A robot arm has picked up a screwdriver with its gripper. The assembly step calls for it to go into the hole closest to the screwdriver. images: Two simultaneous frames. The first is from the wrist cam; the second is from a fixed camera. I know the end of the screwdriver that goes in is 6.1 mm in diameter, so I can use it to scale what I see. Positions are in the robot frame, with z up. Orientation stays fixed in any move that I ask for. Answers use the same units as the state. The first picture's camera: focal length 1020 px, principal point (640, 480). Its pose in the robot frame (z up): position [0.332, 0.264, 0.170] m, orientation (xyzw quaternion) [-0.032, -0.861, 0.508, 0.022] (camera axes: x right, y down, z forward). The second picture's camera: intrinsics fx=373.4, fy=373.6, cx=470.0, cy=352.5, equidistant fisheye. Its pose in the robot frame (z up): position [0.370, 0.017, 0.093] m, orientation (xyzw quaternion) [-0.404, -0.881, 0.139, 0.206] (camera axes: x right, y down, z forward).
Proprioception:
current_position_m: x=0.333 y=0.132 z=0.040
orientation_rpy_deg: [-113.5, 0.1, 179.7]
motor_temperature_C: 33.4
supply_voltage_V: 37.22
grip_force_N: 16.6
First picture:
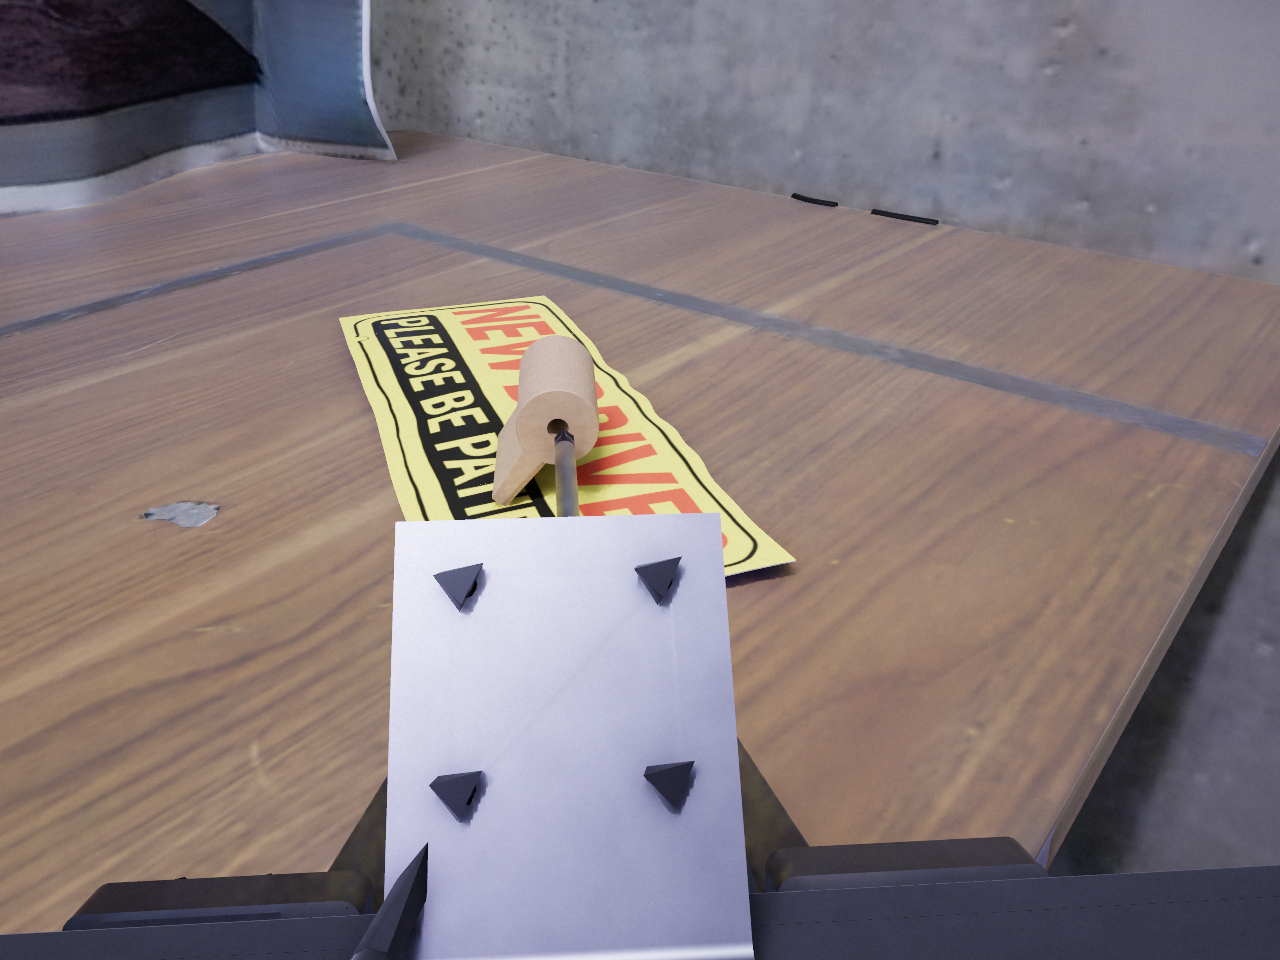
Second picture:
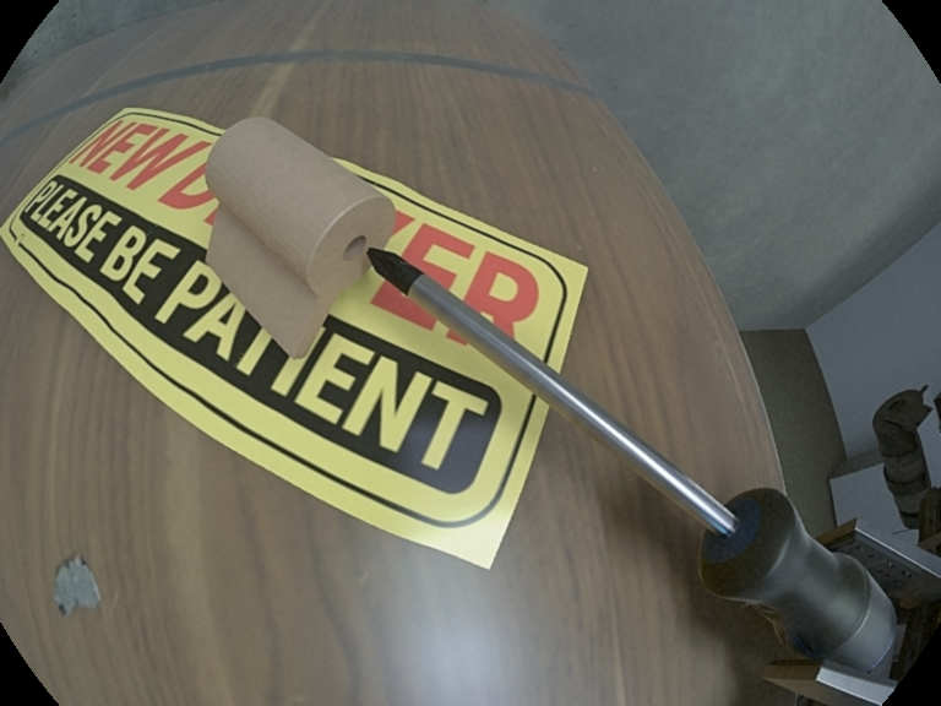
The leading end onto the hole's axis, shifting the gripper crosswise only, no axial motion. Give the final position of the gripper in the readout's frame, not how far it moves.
x=0.335 y=0.132 z=0.040

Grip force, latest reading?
16.6 N

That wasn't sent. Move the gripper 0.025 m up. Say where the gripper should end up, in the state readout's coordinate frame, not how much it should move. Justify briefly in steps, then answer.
Now at x=0.333 y=0.132 z=0.040
Move by x=0.000 y=0.000 z=0.025
x: 0.333 + 0.000 = 0.333
y: 0.132 + 0.000 = 0.132
z: 0.040 + 0.025 = 0.065
So: x=0.333 y=0.132 z=0.065
